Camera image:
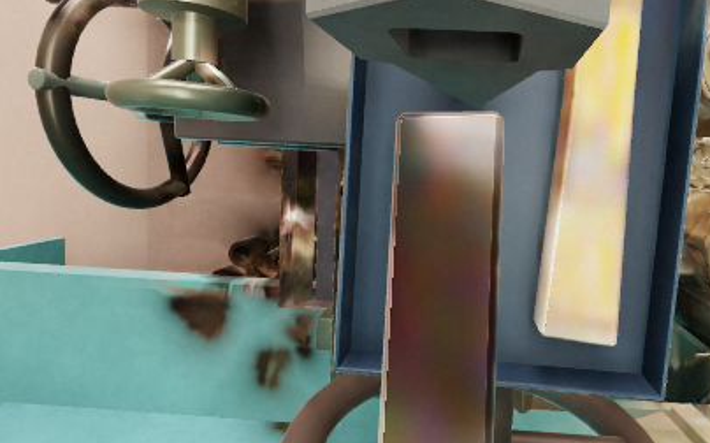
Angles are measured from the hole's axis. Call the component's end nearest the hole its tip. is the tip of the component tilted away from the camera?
yes
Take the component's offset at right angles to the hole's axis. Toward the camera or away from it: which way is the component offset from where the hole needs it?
Away
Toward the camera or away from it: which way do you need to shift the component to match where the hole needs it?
Toward
